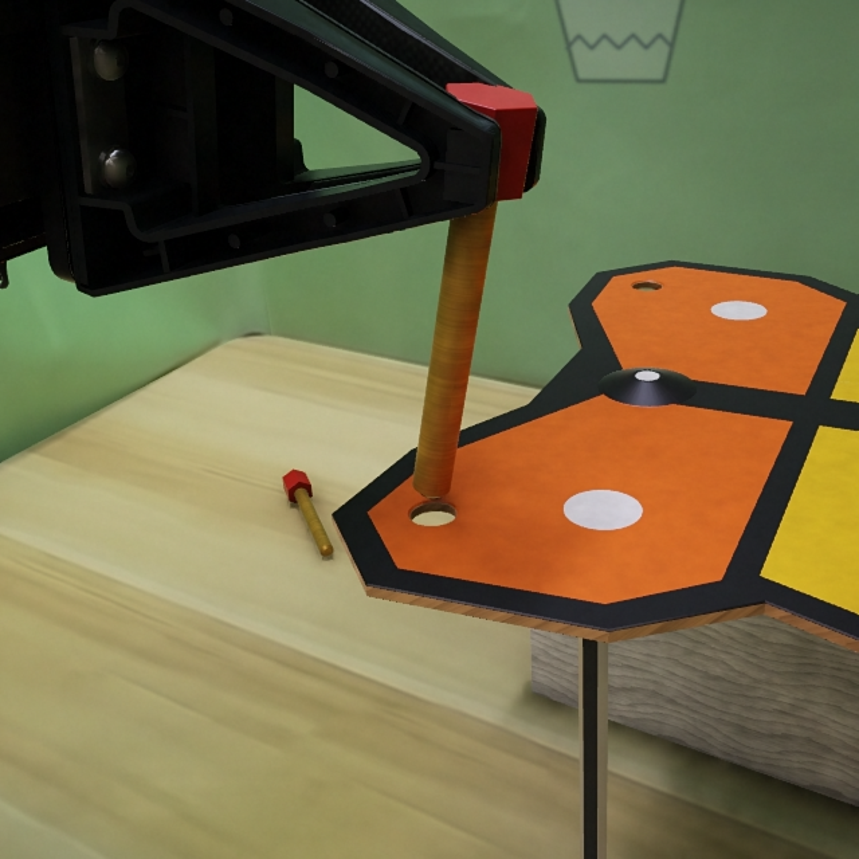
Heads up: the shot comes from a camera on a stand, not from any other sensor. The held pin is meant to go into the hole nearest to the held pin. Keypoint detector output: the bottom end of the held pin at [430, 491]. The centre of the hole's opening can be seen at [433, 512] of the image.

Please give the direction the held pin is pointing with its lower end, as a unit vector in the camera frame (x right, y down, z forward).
[-0.12, 0.84, 0.52]
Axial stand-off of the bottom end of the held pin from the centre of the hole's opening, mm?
4 mm
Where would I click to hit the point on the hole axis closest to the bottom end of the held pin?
[432, 497]
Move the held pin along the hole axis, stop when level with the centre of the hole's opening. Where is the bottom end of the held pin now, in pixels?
[431, 507]
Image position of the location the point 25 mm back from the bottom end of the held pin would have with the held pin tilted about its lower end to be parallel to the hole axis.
[422, 381]
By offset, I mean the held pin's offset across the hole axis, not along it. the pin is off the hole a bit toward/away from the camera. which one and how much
away, 2 mm
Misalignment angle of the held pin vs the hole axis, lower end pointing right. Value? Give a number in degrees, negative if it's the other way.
-11
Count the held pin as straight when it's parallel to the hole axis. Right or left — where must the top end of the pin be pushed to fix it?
It must be pushed to the left.
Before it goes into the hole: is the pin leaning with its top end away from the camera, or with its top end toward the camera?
toward
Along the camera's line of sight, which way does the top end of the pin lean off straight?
Toward the camera
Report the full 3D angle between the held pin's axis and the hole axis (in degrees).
12
